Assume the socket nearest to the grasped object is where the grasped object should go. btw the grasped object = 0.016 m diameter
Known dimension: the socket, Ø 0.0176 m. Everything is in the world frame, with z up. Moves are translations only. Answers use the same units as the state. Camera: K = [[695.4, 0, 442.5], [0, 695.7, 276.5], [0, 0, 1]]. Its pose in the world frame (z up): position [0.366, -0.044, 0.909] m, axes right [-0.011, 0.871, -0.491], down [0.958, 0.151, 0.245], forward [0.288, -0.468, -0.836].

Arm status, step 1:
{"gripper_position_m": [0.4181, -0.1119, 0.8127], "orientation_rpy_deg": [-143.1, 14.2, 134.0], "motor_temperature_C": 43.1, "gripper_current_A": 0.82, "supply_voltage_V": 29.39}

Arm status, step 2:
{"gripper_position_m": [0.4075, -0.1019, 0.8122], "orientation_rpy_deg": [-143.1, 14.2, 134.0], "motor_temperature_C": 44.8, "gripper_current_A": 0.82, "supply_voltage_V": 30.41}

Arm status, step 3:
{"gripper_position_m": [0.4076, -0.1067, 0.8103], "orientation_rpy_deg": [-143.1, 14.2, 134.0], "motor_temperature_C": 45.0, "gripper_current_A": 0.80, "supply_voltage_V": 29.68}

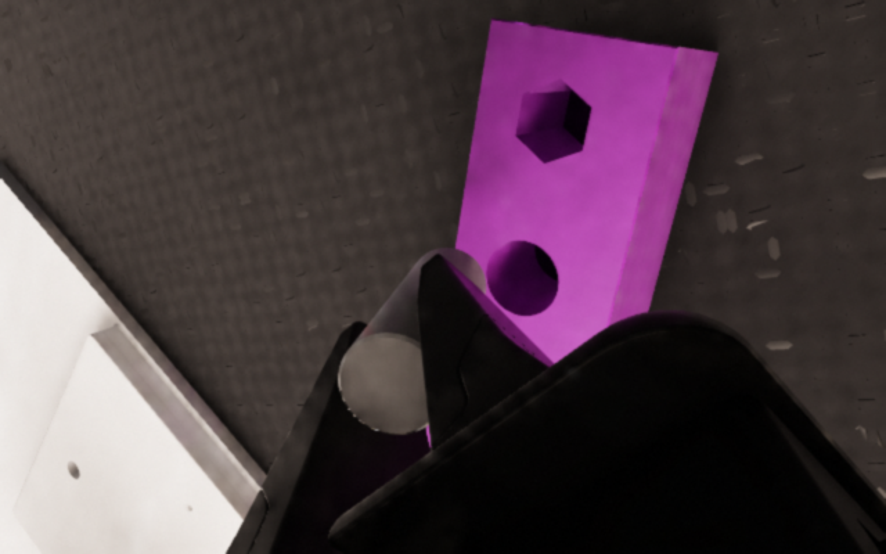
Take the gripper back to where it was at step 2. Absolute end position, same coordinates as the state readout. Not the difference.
[0.4075, -0.1019, 0.8122]

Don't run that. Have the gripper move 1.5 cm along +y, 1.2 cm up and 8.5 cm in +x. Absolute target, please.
[0.4926, -0.0917, 0.8223]

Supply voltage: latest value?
29.68 V
